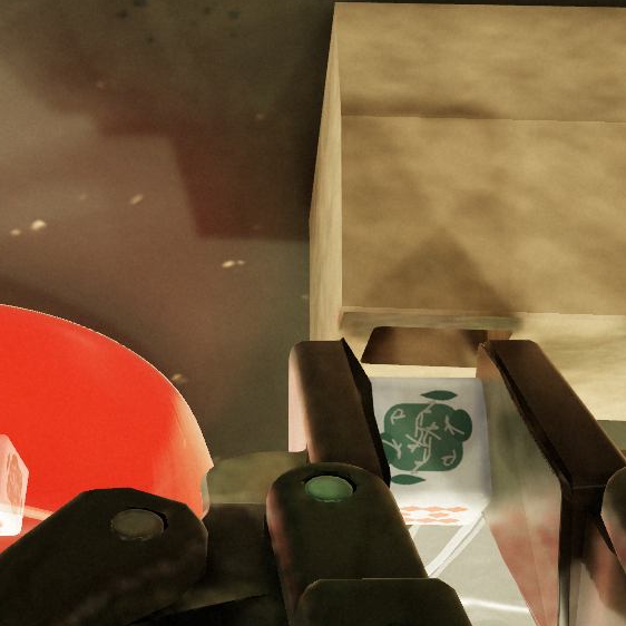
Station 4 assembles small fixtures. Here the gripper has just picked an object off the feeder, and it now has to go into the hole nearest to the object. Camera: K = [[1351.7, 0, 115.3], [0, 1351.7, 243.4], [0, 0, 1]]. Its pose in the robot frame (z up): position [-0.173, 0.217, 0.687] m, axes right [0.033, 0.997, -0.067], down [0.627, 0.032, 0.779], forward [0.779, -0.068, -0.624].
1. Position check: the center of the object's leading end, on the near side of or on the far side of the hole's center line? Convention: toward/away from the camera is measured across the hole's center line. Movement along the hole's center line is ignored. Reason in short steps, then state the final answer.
Leading end at (412, 391), hole at (433, 348)
Gap along the axis ≈ 6.6 mm
Pushed straight in, it lands at (411, 342)
Its miss has a component of 5.6 px to the near side
Scale that way ≈ 2.18 px/mm
Offset = 5.6 / 2.18 = 2.6 mm
Answer: Near side
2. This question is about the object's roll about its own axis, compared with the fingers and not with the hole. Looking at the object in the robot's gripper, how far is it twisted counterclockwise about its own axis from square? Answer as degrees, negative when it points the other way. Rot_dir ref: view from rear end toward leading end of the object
4
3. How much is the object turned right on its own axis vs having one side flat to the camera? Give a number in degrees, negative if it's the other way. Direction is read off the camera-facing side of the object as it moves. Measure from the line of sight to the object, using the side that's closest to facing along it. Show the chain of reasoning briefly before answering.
Across its leading end, its midline runs from (349, 391) to (475, 392)
Square to the camera, that would run from (349, 393) to (476, 390)
So it's rolled about 7° right
Answer: 7
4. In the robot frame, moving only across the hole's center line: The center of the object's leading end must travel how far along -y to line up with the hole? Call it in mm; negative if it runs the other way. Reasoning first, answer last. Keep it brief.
Move right ≈ 2.8 mm, along [-0.16, 0.99, 0.05]
Move to the far side ≈ 2.6 mm, along [0.94, 0.16, -0.30]
y: 2.8 × 0.99 + 2.6 × 0.16 = 3.2 mm
Answer: -3.2
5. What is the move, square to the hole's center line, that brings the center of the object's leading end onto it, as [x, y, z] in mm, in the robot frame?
[2.0, 3.2, -0.6]
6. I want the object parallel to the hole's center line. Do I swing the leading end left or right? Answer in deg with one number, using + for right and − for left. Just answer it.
1
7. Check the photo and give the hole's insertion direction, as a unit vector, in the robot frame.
[-0.31, 0.00, -0.95]
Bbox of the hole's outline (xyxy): [358, 325, 515, 368]
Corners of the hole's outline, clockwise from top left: (374, 325), (515, 330), (487, 368), (358, 363)
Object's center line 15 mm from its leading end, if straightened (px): (415, 508)
